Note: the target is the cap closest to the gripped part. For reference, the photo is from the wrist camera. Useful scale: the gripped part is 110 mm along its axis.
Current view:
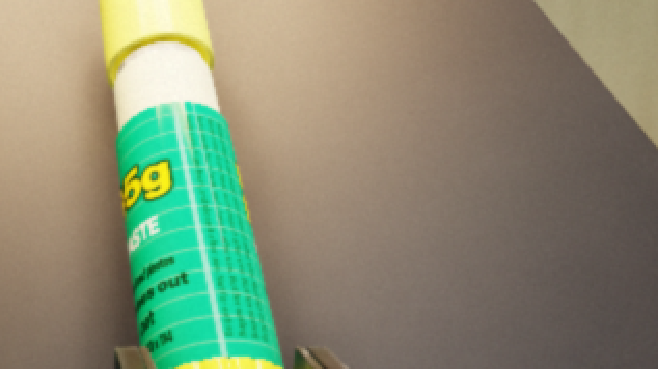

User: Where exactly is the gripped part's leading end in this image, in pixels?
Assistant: (160, 73)
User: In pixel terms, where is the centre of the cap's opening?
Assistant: (160, 70)
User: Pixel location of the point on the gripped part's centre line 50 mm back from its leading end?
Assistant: (185, 219)
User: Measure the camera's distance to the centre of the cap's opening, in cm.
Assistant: 23.3 cm
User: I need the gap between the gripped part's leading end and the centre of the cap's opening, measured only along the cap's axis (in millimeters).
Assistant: 1.5 mm
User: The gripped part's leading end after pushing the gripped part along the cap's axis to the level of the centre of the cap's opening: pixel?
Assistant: (159, 69)
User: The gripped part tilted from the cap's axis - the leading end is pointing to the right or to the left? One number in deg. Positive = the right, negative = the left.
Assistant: -1
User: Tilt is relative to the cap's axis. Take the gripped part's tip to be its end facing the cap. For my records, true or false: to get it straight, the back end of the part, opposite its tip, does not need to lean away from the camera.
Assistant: False
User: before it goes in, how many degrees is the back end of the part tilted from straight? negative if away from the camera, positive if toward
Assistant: +5°
